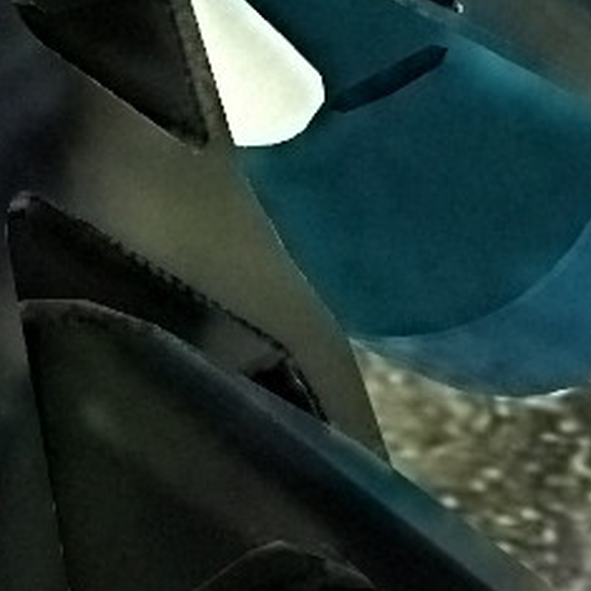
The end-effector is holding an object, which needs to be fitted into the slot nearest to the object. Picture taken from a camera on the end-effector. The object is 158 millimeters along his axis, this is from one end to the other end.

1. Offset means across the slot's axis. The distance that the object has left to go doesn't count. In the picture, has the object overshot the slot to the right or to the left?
It has overshot to the left.
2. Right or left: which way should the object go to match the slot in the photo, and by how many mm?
Right, 5 mm
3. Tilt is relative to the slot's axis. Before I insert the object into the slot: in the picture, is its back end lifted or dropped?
Lifted
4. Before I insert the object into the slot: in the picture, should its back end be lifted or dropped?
Dropped
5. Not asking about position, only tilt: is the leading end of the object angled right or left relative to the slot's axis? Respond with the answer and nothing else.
Right
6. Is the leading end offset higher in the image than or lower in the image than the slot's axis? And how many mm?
Lower, 8 mm
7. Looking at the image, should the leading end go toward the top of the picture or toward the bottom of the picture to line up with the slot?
Up
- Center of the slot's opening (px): (389, 81)
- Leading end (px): (289, 131)
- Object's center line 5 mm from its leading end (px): (259, 103)
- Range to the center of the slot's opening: 17.1 cm
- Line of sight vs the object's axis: 45 deg
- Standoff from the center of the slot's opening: 14 mm
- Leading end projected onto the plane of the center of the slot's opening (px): (358, 173)
